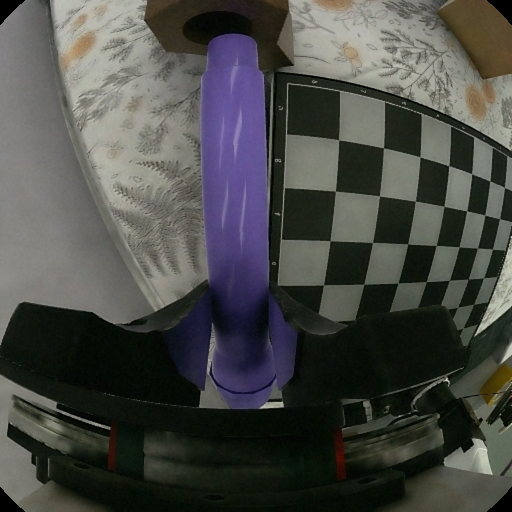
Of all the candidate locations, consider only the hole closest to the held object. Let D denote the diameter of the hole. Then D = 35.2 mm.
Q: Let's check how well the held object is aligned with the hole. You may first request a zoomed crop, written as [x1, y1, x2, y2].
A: [80, 0, 360, 280]
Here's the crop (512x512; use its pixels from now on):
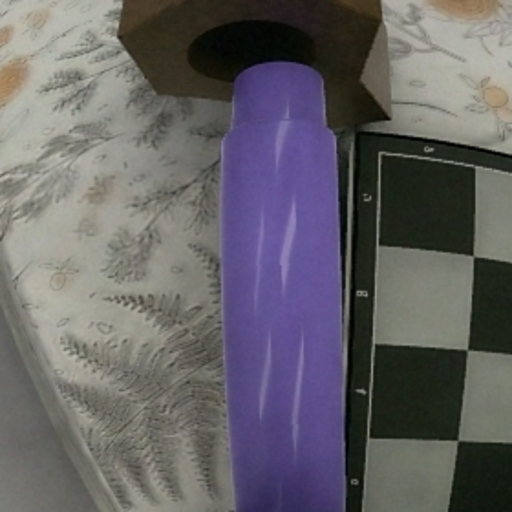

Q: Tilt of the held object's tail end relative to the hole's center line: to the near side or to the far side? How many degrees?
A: near side, 1°

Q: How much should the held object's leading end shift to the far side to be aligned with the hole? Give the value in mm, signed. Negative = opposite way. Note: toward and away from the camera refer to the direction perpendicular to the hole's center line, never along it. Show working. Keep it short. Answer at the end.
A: Leading end at (278, 80), hole at (252, 55)
Gap along the axis ≈ 5.9 mm
Pushed straight in, it lands at (278, 65)
Its miss has a component of 10.7 px to the far side
Scale that way ≈ 1.7 px/mm
Offset = 10.7 / 1.7 = 6.3 mm
Final answer: -6.3
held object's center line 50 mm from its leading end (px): (280, 239)
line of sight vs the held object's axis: 59°
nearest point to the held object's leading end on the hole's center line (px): (251, 71)
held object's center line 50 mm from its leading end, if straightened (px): (279, 239)
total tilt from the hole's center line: 1°
